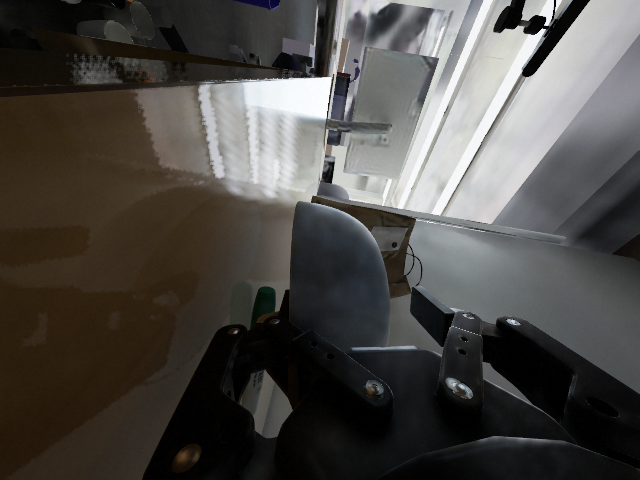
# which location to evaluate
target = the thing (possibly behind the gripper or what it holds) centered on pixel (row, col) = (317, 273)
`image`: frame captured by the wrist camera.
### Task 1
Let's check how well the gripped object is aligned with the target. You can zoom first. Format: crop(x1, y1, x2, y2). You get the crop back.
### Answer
crop(120, 130, 470, 480)
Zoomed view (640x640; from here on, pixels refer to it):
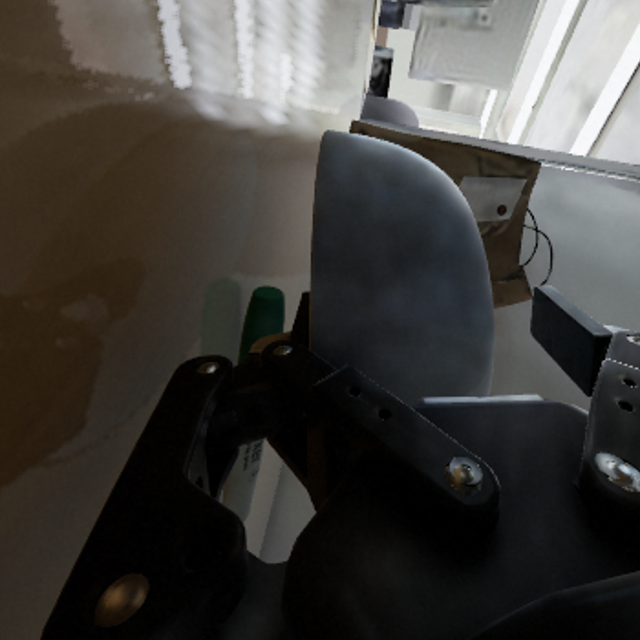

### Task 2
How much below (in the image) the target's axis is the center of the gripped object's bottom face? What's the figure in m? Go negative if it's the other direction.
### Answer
-0.0241

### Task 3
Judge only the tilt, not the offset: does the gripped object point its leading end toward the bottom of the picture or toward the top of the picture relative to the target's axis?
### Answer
down

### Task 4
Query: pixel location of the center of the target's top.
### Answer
(280, 343)

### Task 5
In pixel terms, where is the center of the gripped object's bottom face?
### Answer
(329, 301)

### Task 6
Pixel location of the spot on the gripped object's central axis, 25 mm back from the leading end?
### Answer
(377, 300)

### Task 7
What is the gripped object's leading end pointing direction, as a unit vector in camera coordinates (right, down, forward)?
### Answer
[-1.00, 0.01, -0.03]

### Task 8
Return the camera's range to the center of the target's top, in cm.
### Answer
20.4 cm

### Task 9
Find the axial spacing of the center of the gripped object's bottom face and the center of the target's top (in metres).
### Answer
0.0204 m

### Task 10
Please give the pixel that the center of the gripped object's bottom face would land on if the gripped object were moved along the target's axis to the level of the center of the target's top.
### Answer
(290, 294)
